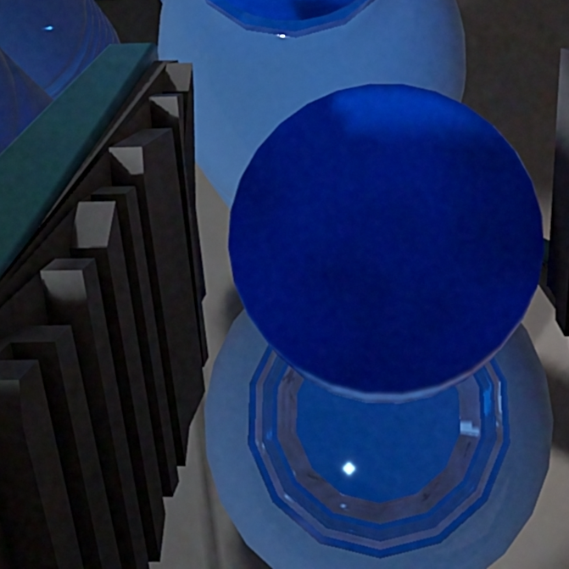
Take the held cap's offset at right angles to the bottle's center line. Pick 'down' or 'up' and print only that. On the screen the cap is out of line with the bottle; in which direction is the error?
up
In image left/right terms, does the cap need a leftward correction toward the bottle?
Yes
